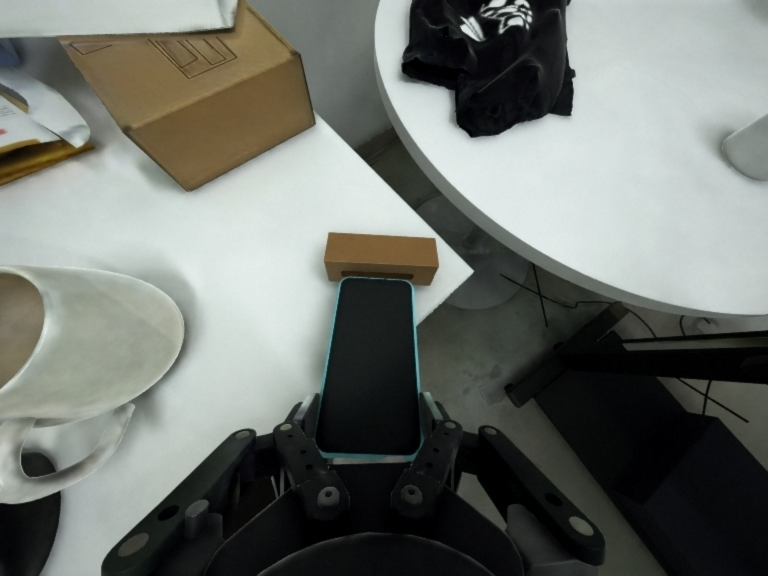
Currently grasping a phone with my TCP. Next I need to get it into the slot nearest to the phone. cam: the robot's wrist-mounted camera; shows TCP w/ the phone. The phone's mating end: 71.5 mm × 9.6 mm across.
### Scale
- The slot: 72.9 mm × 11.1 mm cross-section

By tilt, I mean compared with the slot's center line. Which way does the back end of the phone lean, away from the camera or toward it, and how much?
Toward the camera, 5 degrees.

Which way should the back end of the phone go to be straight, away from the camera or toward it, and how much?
Away from the camera, 5 degrees.

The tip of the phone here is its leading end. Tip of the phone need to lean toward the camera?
Yes

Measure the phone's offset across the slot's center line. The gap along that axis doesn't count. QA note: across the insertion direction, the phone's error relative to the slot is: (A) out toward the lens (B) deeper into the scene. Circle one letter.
A

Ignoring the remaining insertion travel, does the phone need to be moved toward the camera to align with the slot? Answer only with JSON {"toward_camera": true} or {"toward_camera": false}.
{"toward_camera": false}

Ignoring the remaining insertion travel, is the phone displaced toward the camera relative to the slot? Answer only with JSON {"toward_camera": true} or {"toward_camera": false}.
{"toward_camera": true}
